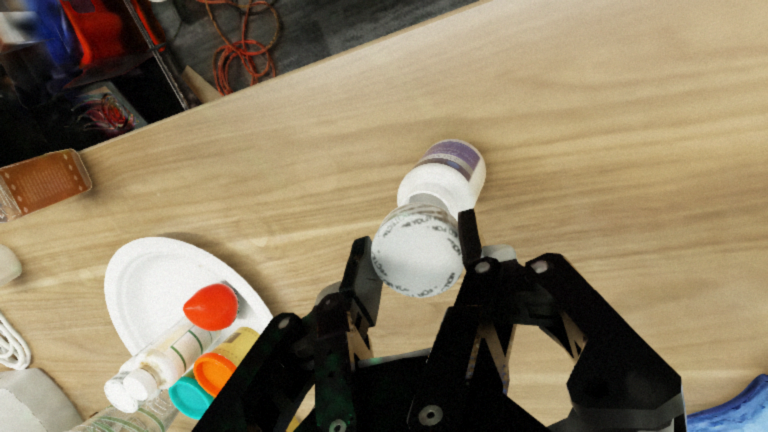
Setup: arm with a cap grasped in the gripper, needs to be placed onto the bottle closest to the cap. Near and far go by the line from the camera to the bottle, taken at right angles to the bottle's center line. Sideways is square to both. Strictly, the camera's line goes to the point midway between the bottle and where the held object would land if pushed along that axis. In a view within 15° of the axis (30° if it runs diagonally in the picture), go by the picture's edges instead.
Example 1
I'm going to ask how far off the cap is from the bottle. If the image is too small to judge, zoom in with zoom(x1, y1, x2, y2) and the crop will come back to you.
zoom(310, 120, 510, 320)
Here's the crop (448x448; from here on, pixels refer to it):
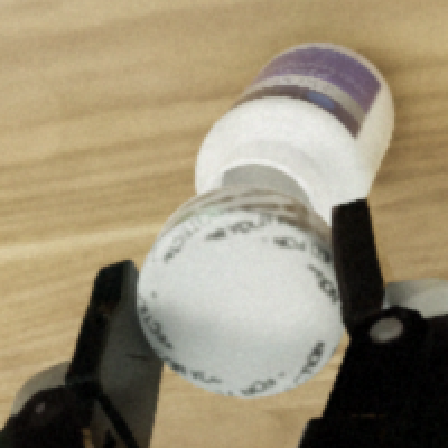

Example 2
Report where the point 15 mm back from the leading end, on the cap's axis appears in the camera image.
[240, 304]

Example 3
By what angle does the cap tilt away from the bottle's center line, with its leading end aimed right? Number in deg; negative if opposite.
-6

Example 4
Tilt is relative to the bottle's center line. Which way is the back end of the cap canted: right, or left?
It's canted right.

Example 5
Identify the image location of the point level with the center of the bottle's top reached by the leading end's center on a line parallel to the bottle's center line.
[298, 183]

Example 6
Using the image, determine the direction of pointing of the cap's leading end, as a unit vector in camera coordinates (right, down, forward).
[0.18, -0.37, 0.91]

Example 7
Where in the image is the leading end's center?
[248, 271]

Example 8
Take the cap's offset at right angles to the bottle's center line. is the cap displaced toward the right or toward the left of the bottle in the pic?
toward the right

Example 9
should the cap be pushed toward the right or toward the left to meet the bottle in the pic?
toward the left

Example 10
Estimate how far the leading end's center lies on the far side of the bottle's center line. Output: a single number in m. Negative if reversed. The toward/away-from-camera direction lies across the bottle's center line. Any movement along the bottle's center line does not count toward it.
-0.0132

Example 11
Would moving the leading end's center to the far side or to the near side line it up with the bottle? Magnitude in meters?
Far side, 0.0132 m

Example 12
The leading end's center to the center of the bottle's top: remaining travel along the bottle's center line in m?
0.0470 m

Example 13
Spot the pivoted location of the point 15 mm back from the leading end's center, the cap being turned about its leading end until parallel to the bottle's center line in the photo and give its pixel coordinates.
[228, 307]

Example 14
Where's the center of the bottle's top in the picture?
[258, 216]

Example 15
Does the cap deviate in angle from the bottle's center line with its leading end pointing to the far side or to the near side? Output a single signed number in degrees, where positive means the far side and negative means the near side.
6
